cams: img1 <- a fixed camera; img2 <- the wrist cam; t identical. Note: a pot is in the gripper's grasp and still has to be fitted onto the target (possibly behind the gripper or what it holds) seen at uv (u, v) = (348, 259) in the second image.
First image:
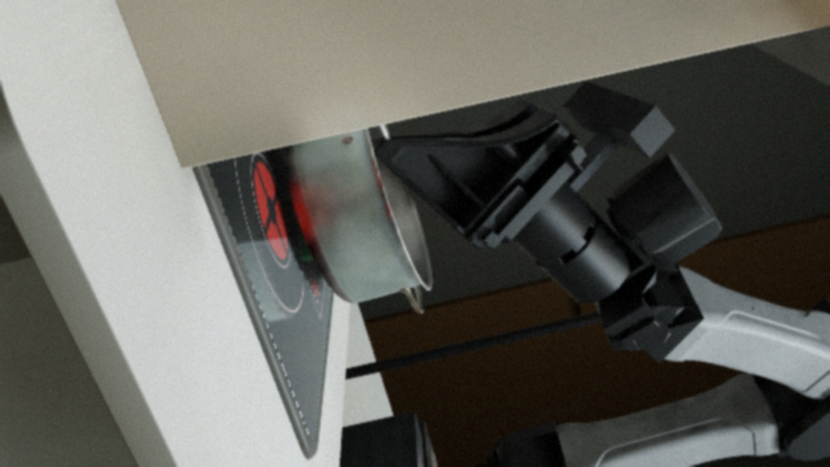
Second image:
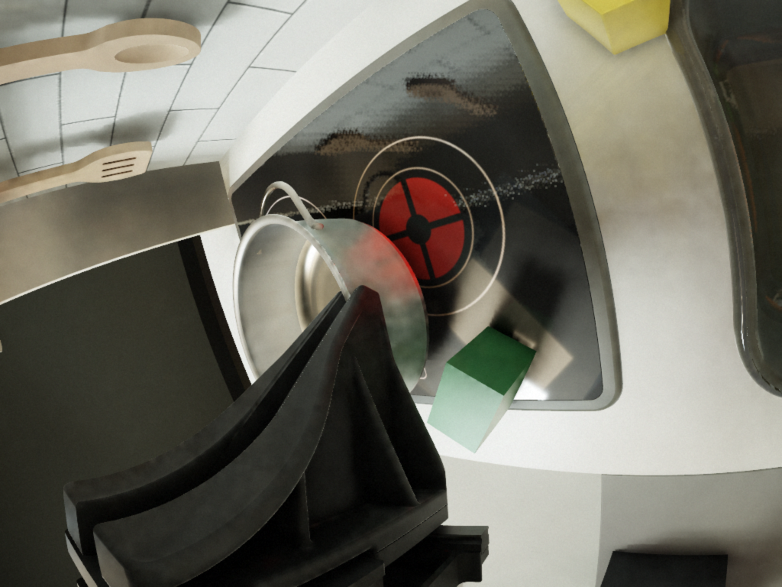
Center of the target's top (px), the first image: [285, 177]
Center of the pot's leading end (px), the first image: [316, 218]
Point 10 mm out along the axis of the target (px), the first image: [302, 173]
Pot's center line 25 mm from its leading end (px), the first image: [355, 205]
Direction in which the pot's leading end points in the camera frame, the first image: [-0.95, 0.30, 0.12]
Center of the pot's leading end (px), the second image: [359, 312]
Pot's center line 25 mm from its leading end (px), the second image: [326, 324]
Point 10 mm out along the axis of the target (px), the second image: [336, 263]
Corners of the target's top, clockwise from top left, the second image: [229, 195], [489, 1], [604, 401], [291, 381]
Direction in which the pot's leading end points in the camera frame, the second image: [0.67, -0.21, 0.71]
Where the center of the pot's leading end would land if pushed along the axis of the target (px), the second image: [369, 307]
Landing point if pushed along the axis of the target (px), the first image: [302, 222]
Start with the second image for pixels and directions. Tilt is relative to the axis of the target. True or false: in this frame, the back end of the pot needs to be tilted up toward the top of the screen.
False
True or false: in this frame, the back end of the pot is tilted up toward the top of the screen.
True
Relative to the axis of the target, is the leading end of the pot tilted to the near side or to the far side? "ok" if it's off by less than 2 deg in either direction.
ok
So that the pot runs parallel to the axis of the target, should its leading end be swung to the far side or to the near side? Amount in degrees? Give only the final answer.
0.2 deg to the far side
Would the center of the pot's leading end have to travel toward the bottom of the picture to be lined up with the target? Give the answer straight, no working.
No
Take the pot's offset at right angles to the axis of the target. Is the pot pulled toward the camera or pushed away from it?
pulled
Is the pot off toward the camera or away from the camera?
toward the camera
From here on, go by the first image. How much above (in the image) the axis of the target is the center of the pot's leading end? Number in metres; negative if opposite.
-0.0277
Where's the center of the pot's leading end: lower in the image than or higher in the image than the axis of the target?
Lower
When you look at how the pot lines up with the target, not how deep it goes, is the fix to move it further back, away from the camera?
No
